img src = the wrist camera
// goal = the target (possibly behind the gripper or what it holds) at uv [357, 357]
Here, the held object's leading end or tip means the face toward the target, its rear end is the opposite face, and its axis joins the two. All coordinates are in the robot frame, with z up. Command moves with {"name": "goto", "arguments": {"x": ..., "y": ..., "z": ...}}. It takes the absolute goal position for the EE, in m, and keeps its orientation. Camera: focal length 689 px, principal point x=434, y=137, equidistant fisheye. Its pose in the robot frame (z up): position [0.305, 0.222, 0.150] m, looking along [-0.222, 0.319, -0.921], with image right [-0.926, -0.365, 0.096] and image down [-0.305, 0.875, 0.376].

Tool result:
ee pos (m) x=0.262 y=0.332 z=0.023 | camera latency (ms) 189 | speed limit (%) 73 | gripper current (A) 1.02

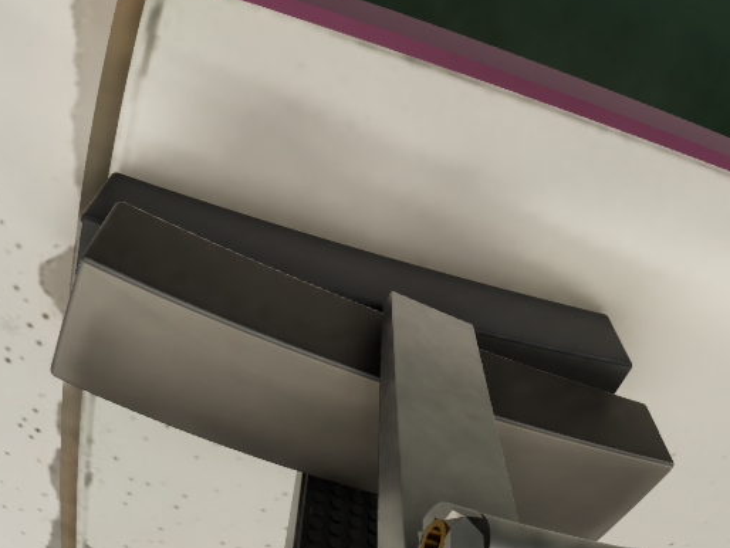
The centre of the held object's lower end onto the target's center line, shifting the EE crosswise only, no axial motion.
{"name": "goto", "arguments": {"x": 0.268, "y": 0.333, "z": 0.023}}
